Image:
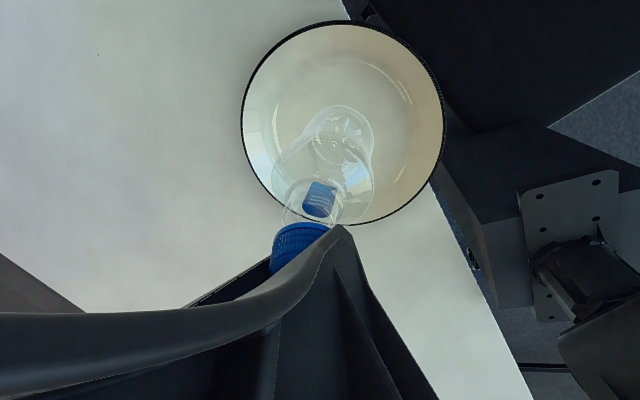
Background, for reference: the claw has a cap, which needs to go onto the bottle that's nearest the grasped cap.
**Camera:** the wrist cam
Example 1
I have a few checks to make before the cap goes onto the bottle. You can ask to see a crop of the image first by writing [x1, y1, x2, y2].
[230, 170, 360, 300]
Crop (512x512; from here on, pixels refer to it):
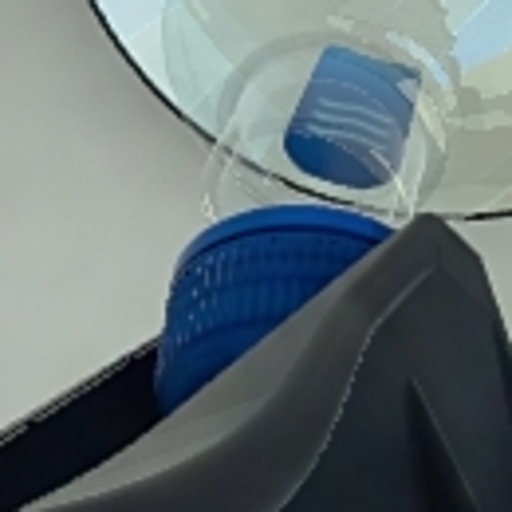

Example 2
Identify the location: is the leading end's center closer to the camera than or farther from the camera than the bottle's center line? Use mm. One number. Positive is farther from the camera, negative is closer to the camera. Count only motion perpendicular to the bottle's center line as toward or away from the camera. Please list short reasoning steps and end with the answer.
Leading end at (305, 292), bottle at (302, 210)
Gap along the axis ≈ 7.2 mm
Pushed straight on, it lands at (318, 254)
Its miss has a component of 36.6 px farther from the camera
Scale that way ≈ 6.15 px/mm
Offset = 36.6 / 6.15 = 6.0 mm
Final answer: +6.0

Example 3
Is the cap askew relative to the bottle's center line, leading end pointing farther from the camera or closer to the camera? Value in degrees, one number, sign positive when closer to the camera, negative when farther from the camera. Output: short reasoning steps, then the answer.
If it were straight, the cap would be seen about 44° from end-on
It's seen about 53° from end-on
Its rear end leans 53 - 44 = 9° farther from the camera, so its leading end points closer to the camera
Final answer: +9

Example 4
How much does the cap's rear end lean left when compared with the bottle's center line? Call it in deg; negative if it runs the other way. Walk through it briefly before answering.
Leading end at (305, 292)
10 mm back along its center line: (300, 364)
If it were straight, that would be at (285, 351)
The difference has a component of 18.7 px right
At about 8.89 px/mm, that's 18.7 / 8.89 = 2.1 mm
Its rear end leans asin(2.1 / 10) = 12° that way, so its leading end points left
Final answer: -12
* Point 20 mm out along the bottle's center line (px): (259, 322)
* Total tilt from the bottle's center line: 15°
